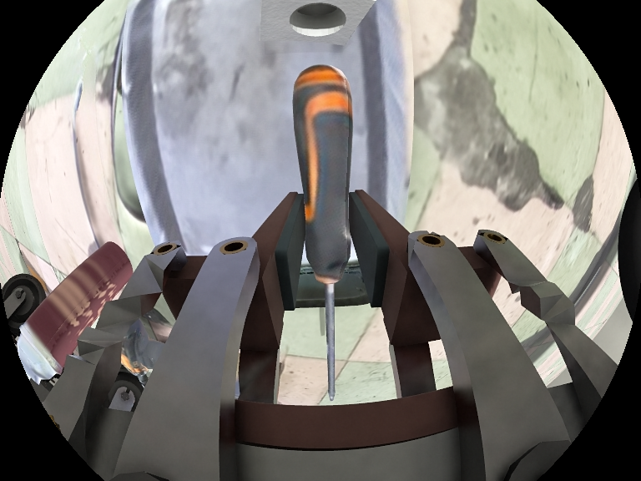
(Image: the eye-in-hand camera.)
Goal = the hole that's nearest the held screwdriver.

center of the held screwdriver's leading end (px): (320, 68)
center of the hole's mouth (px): (317, 20)
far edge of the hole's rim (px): (318, 36)
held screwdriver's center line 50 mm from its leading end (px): (325, 165)
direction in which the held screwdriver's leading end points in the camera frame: [-0.04, -0.95, -0.32]
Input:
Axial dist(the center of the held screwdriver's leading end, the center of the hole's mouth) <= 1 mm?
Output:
no
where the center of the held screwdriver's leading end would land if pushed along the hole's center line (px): (317, 21)
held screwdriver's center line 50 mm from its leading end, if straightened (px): (326, 164)
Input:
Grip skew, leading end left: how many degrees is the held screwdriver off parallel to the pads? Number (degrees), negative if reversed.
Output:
0
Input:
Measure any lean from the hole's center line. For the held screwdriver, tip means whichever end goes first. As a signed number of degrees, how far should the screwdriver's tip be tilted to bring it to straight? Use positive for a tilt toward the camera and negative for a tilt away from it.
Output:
-6°
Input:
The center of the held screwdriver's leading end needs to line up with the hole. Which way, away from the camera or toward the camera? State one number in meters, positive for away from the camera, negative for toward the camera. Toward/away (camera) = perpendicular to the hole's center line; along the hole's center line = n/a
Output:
-0.0006
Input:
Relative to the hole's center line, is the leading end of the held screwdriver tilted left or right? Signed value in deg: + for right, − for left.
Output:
1
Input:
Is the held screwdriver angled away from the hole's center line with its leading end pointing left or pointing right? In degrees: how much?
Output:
right, 1°
